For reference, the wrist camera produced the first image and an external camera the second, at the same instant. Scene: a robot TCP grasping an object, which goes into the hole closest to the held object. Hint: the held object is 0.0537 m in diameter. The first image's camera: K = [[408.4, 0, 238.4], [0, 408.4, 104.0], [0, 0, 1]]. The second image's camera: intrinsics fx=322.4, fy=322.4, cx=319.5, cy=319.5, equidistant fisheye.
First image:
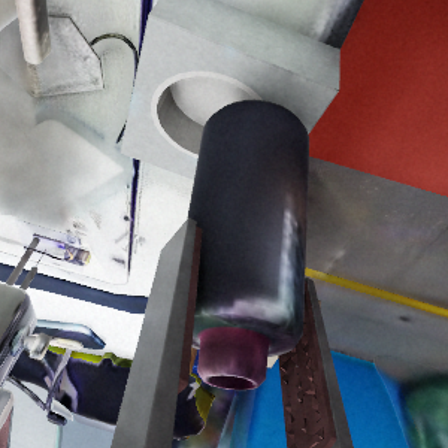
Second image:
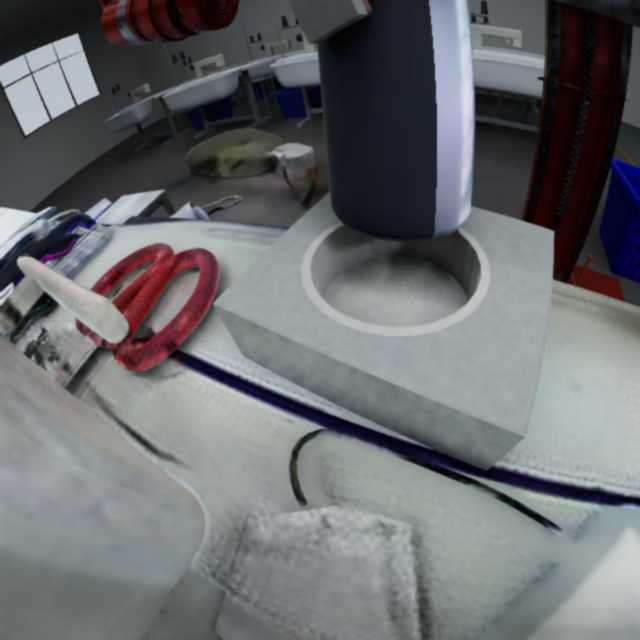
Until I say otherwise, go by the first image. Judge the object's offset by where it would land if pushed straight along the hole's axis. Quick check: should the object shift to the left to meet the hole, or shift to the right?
It should shift to the left.
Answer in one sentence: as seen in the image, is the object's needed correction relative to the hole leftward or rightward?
Its needed correction is leftward.
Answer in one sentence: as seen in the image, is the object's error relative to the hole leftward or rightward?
Its error is rightward.
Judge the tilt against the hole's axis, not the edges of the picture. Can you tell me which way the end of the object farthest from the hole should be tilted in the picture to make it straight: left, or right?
Left
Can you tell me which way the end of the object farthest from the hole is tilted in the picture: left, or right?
Right
